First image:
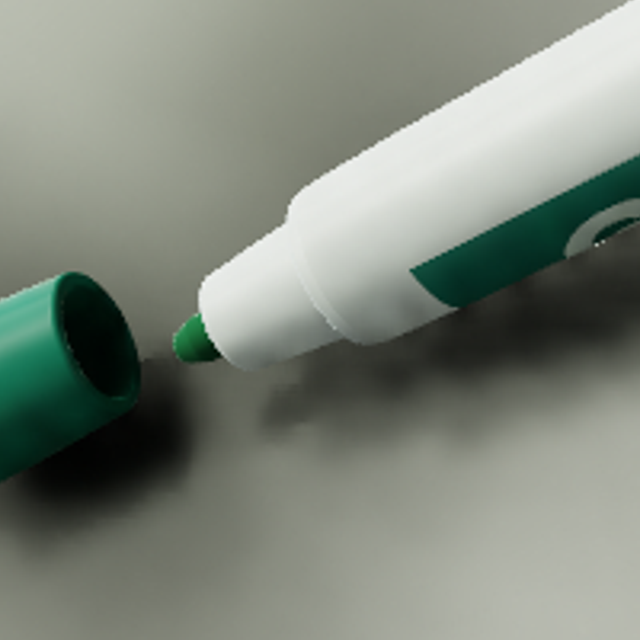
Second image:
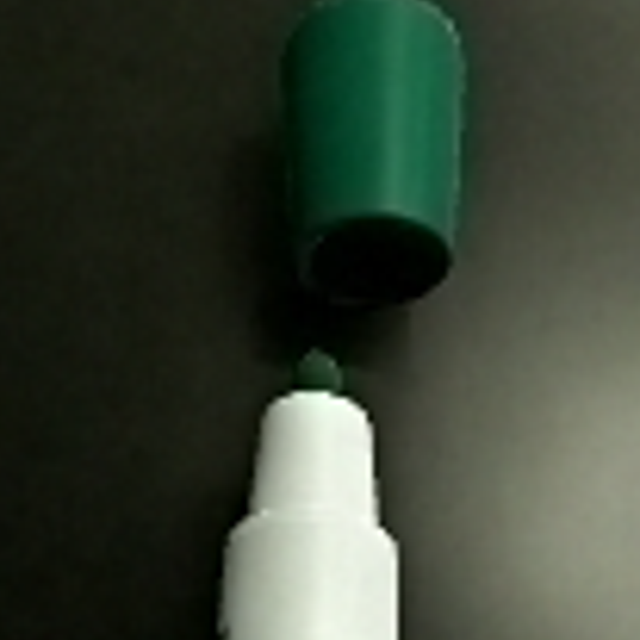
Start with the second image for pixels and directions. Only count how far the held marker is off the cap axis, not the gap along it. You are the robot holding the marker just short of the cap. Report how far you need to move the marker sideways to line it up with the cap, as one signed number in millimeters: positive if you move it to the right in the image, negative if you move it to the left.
+5 mm
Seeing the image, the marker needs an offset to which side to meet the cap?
The right
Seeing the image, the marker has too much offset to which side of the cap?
The left
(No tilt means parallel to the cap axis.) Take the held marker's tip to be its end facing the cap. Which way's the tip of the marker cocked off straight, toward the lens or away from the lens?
Away
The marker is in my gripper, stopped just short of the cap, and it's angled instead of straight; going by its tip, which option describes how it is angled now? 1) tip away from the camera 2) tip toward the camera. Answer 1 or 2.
1
